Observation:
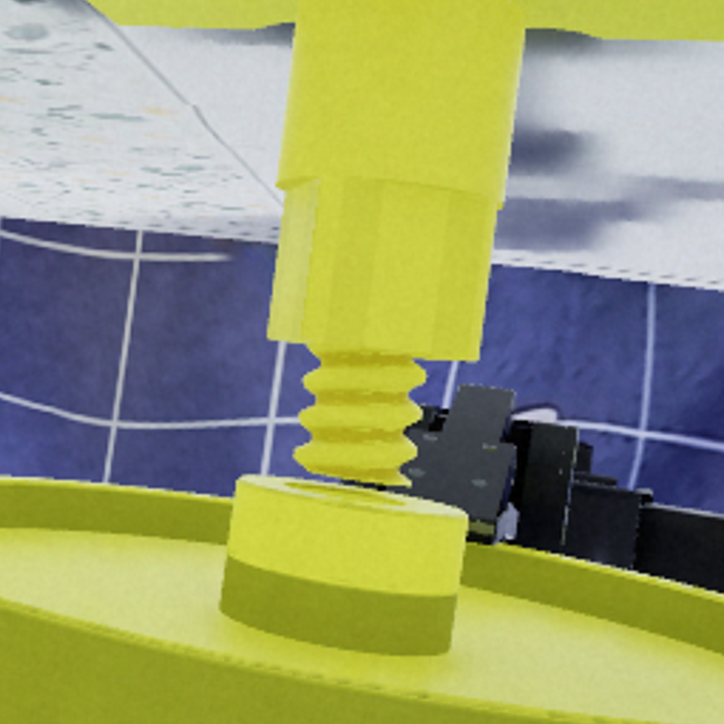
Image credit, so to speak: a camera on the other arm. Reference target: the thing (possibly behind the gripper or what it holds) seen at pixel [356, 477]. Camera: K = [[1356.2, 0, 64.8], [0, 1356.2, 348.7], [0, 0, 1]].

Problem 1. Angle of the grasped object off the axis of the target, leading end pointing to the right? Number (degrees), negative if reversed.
1

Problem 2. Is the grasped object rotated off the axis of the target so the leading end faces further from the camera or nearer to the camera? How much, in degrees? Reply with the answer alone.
0 degrees

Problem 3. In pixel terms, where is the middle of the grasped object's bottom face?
(351, 494)

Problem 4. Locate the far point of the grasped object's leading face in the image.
(352, 486)

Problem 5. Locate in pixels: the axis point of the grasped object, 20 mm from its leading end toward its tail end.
(335, 603)

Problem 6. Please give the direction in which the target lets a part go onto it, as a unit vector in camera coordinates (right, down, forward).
[0.13, -0.99, 0.00]

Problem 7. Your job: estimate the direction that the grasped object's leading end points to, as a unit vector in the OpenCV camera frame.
[0.14, -0.99, 0.00]

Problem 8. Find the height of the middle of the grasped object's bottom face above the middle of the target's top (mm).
2.8

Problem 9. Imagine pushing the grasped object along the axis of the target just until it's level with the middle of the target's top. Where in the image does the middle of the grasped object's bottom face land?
(353, 479)

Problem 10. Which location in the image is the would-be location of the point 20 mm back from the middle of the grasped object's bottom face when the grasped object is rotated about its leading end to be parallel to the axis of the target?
(337, 604)
